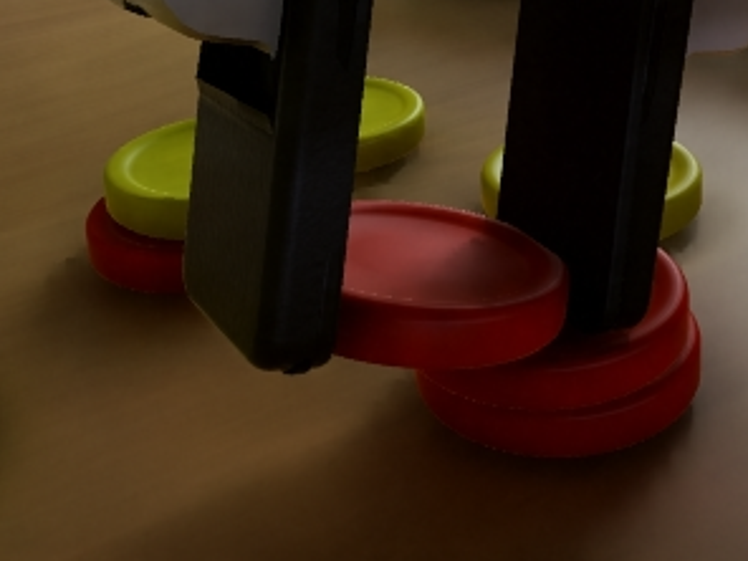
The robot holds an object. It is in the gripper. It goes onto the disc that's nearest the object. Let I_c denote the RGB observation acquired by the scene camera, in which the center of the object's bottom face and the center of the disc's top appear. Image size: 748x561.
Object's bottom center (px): [406, 302]
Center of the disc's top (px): [541, 280]
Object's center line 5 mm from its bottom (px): [411, 254]
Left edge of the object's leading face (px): [247, 286]
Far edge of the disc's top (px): [531, 214]
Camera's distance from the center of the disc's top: 13.9 cm
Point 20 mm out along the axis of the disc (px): [536, 109]
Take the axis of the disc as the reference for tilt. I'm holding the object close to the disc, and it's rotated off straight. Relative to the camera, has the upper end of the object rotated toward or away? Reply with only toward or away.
away
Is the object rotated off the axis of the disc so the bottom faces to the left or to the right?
Left
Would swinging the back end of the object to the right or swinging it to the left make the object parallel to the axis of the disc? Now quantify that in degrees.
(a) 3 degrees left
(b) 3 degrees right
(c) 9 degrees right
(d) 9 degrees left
d
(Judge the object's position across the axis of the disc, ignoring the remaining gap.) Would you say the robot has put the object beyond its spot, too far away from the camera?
No
